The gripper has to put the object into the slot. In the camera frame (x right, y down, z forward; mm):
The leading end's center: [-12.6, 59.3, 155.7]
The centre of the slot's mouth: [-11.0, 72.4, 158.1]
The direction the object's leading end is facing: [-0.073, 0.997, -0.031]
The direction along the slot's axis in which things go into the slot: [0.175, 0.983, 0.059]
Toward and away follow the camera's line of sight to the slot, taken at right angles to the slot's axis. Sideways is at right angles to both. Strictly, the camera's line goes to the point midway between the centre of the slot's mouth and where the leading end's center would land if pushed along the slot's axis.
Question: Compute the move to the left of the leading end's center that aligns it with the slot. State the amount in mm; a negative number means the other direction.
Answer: 0.5
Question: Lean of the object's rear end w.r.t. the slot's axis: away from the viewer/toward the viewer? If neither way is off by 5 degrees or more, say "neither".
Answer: neither
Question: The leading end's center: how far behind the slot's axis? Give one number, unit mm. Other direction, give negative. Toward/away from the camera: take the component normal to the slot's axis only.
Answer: -1.7
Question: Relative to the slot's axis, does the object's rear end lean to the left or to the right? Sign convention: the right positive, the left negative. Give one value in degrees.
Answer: 15
